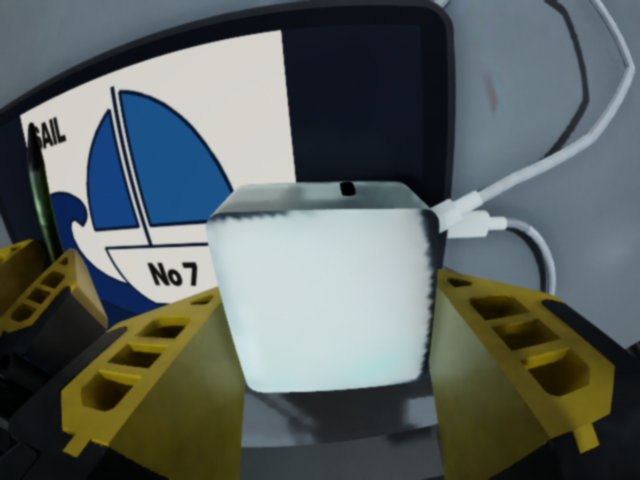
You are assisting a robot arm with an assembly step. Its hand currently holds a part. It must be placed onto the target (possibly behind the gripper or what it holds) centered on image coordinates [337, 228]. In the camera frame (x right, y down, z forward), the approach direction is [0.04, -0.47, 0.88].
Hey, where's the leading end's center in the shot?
(329, 267)
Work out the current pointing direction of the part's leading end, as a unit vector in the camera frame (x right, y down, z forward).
[-0.01, -0.40, 0.91]
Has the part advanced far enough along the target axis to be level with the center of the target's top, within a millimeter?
No
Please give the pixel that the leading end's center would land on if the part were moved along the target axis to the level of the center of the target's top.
(330, 230)
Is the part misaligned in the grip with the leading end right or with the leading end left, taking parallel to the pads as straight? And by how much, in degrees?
3° left
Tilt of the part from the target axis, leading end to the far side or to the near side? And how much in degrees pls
4° to the far side
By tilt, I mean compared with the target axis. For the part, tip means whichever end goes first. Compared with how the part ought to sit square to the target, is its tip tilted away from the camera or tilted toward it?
Away from the camera
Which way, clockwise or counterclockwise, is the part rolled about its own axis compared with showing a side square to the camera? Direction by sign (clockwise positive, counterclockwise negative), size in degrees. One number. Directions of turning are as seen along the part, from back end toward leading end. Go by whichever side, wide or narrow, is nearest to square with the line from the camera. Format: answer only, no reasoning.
0
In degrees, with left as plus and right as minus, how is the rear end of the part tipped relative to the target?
-3°
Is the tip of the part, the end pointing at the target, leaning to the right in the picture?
No
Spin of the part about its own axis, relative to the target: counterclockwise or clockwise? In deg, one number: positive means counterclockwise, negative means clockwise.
-1
